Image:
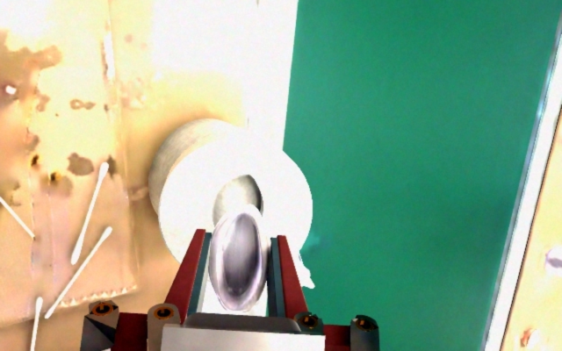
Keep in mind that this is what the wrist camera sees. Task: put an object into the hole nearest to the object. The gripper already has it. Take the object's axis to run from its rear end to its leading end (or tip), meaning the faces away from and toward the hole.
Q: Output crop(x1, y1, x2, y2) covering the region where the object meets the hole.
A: crop(150, 110, 360, 320)
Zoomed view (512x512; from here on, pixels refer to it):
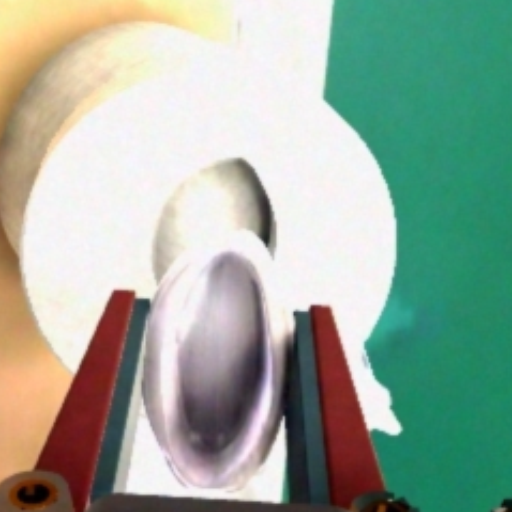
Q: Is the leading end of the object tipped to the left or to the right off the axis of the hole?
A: Right
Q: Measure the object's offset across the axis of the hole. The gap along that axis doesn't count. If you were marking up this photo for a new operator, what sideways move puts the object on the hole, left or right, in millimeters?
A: Right, 3.0 mm
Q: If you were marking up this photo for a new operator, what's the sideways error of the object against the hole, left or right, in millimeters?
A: Left, 3.0 mm
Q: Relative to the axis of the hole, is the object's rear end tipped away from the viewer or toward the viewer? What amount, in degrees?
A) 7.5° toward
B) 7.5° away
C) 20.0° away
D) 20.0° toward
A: A
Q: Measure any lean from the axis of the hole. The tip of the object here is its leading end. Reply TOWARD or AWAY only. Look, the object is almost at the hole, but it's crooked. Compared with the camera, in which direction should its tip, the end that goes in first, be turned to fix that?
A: TOWARD
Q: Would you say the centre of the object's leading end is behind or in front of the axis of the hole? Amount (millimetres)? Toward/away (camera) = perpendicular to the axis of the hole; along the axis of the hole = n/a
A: 4.6 mm behind
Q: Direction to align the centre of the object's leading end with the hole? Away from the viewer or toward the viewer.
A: Toward
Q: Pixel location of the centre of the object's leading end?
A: [218, 343]
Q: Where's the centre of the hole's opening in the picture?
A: [213, 255]
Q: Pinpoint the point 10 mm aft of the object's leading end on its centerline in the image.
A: [218, 358]
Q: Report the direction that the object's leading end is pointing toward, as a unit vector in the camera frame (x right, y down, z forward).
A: [-0.08, -0.11, 0.99]
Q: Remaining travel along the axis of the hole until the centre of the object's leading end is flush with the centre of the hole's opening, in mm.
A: 40.9 mm
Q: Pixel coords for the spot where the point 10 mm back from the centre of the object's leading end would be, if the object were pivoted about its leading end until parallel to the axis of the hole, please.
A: [223, 363]
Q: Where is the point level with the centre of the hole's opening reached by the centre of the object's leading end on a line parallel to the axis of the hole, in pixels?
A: [205, 276]
